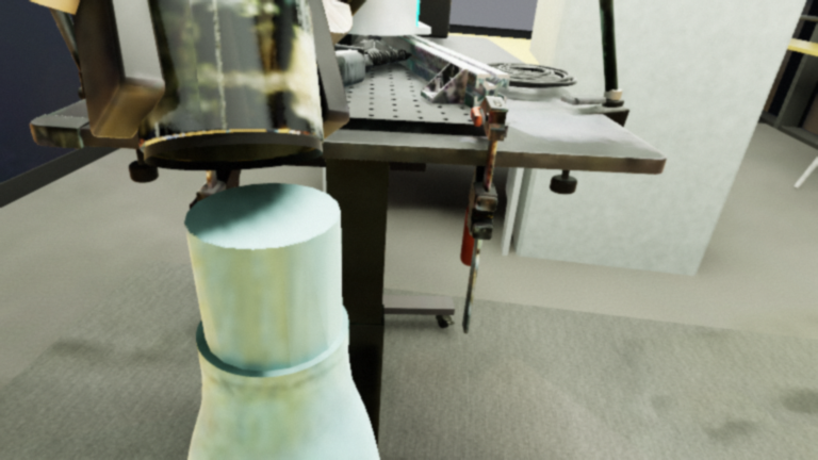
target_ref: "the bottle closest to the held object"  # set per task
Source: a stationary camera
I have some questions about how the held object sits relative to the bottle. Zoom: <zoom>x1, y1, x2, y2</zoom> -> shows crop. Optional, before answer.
<zoom>100, 0, 510, 410</zoom>
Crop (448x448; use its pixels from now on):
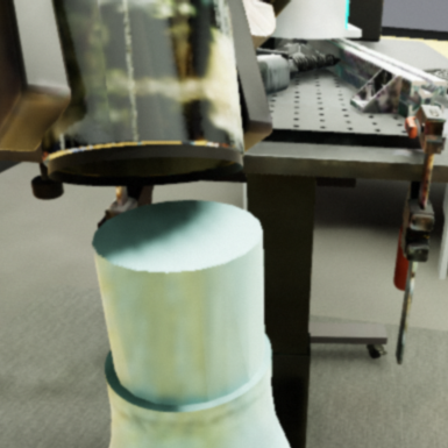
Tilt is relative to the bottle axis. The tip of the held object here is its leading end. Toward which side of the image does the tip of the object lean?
Right
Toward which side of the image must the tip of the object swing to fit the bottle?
Left
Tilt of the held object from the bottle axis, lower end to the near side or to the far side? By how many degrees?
28.5° to the near side
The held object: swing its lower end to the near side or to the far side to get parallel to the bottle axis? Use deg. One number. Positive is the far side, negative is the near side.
+28.5
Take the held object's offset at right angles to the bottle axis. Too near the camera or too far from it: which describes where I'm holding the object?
Too far from it.
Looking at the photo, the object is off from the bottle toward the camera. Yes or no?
No
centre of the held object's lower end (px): (151, 175)
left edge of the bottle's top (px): (90, 236)
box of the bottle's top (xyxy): [92, 198, 263, 271]
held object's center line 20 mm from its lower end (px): (139, 74)
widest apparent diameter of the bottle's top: 171 px
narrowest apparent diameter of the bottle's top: 71 px
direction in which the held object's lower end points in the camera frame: [0.11, 0.99, 0.02]
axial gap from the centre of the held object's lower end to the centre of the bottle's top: 0.88 cm
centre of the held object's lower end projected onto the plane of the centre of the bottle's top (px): (155, 215)
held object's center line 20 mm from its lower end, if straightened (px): (140, 70)
